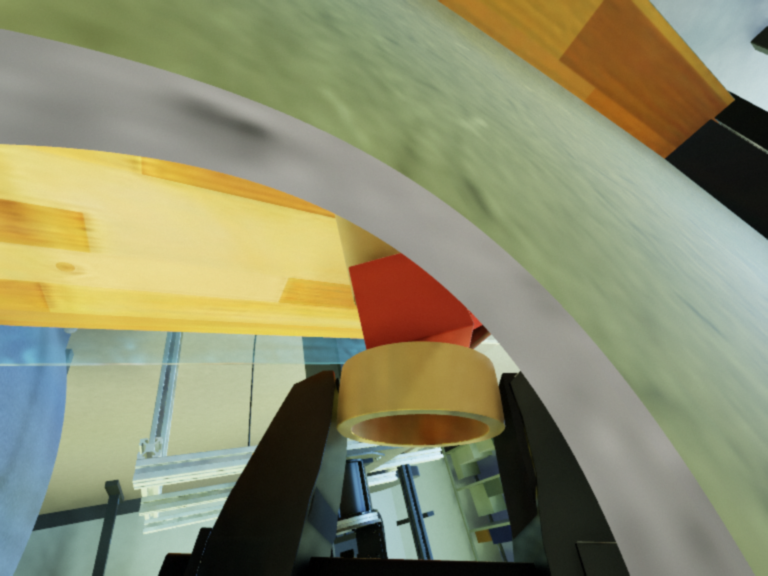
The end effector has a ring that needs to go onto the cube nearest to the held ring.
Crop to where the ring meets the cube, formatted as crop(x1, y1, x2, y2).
crop(280, 250, 560, 530)
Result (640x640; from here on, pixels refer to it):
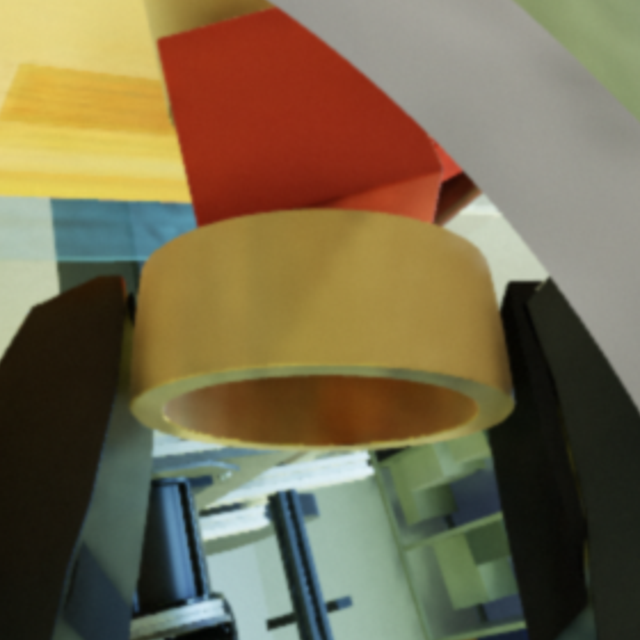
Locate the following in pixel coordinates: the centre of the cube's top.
(327, 251)
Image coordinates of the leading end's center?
(312, 284)
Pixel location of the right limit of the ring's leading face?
(489, 272)
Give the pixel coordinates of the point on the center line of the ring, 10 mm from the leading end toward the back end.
(316, 370)
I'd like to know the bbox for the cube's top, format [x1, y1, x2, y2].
[197, 167, 447, 318]
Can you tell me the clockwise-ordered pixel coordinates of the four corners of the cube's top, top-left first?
(197, 237), (447, 167), (427, 263), (232, 318)
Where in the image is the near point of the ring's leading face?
(287, 208)
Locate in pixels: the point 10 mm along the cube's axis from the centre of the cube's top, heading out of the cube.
(351, 326)
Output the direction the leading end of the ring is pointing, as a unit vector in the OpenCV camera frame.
[0.01, -0.82, 0.58]
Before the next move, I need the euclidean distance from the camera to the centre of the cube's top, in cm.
10.1 cm
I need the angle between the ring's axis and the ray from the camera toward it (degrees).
69 degrees
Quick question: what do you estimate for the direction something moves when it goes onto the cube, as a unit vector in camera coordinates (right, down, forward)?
[-0.23, -0.79, 0.57]
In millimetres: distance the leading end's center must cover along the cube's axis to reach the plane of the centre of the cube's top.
5.5 mm
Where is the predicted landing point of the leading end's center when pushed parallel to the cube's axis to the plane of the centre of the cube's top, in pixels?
(299, 242)
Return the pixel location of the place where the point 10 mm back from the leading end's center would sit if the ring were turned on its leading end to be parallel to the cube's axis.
(337, 367)
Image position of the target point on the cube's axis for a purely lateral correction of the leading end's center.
(340, 291)
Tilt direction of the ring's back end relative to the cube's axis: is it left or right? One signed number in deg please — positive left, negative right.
14
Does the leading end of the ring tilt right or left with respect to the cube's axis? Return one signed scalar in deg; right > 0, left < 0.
14
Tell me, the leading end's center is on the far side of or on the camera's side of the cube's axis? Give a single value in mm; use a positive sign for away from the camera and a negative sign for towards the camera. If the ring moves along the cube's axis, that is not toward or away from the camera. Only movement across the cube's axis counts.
-5.6
